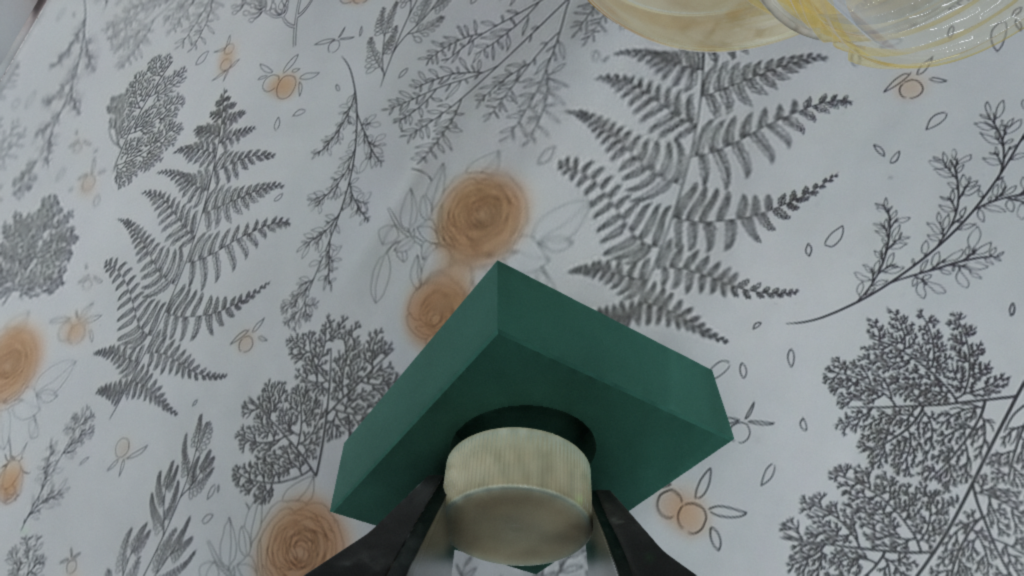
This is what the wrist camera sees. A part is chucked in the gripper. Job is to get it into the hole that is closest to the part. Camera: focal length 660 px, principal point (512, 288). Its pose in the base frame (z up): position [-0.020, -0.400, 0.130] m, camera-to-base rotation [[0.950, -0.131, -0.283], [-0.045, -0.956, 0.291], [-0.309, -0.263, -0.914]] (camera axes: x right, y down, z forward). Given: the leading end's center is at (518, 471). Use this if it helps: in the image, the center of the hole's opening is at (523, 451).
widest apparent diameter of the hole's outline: 146 px
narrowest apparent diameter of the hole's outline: 86 px
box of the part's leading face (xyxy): [446, 426, 590, 510]
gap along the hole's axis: 3.6 mm
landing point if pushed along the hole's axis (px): (517, 456)

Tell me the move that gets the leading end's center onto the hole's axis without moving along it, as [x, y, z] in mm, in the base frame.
[1.6, 0.9, 1.1]

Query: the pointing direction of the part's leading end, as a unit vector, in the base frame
[-0.09, 0.84, -0.54]

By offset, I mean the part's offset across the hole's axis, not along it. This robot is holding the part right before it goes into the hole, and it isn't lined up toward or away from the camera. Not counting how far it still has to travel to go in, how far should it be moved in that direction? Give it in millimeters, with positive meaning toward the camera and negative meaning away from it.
+1.8 mm

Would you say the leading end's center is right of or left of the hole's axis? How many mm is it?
left, 1.2 mm

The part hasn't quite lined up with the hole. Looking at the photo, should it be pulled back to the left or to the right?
It should be pulled back to the right.

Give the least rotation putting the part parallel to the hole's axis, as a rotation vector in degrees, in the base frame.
[2, 2, 3]

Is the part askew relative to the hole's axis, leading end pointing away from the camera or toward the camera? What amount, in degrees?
away, 1°
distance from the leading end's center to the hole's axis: 2.2 mm
